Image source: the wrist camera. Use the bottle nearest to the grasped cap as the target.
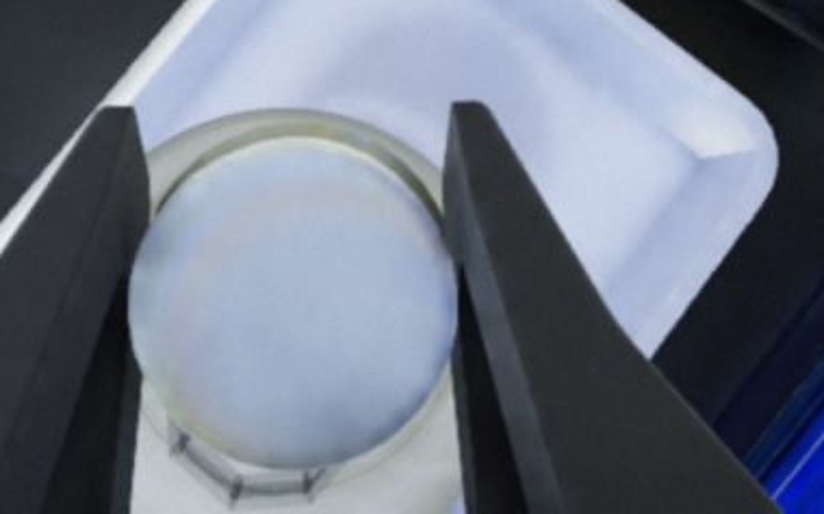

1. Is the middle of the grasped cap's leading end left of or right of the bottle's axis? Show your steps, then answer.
Leading end at (298, 278), bottle at (264, 407)
Gap along the axis ≈ 22.9 mm
Pushed straight on, it lands at (300, 271)
Its miss has a component of 34.5 px right
Scale that way ≈ 8.14 px/mm
Offset = 34.5 / 8.14 = 4.2 mm
Answer: Right
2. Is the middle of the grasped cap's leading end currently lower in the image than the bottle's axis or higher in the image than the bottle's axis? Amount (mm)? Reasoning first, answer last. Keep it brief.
Leading end at (298, 278), bottle at (264, 407)
Gap along the axis ≈ 22.9 mm
Pushed straight on, it lands at (300, 271)
Its miss has a component of 135.4 px up in the image
Scale that way ≈ 8.3 px/mm
Offset = 135.4 / 8.3 = 16.3 mm
Answer: Higher, 16.3 mm
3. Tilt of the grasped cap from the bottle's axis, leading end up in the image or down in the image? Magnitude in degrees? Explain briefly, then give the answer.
Leading end at (298, 278)
10 mm back along its center line: (295, 293)
If it were straight, that would be at (297, 282)
The difference has a component of 11.1 px down in the image
At about 10.6 px/mm, that's 11.1 / 10.6 = 1.0 mm
Its back end leans asin(1.0 / 10) = 6° that way, so its leading end points up in the image
Answer: Up, 6 deg
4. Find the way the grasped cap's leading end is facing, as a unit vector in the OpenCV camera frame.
[-0.02, 0.03, 1.00]
